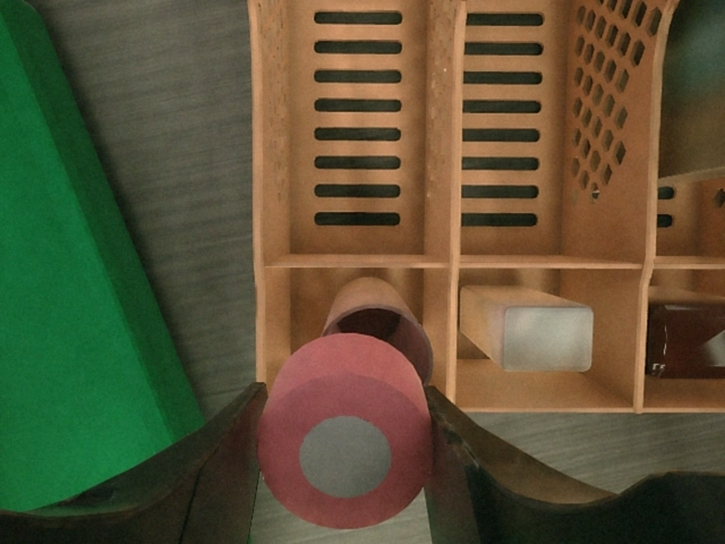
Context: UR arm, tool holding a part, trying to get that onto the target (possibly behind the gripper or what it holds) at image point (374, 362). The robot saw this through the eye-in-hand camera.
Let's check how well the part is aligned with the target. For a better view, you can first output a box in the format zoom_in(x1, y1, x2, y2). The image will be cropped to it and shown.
zoom_in(180, 230, 480, 530)
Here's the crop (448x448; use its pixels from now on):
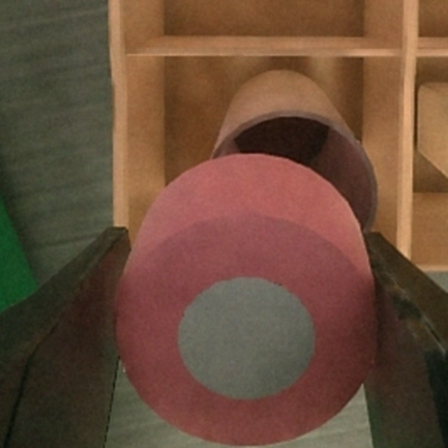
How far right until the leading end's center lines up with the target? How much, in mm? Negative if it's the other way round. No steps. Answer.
8.8
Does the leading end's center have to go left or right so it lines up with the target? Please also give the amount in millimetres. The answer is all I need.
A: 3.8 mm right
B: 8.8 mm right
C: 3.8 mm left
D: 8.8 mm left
B
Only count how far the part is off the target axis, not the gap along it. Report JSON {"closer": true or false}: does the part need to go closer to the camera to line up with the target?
{"closer": true}
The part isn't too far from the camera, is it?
Yes, it is.
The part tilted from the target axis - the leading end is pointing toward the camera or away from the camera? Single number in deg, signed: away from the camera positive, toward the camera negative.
-9
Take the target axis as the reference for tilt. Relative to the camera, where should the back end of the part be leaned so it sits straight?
Toward the camera
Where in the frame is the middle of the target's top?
[290, 197]
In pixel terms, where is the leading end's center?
[250, 262]
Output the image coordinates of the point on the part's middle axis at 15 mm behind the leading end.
[248, 305]
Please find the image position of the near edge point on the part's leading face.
[245, 153]
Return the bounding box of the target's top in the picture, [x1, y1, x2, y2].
[202, 110, 377, 282]
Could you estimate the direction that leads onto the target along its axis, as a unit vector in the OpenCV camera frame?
[-0.01, -0.07, 1.00]
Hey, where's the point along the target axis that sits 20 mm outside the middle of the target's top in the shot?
[293, 222]
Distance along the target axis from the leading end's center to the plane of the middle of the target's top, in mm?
Hard to tell when looking along the axis: probably 20 to 38 mm. A side view would settle it.
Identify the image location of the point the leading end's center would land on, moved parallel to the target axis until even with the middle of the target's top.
[252, 217]
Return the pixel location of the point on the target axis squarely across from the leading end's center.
[295, 237]
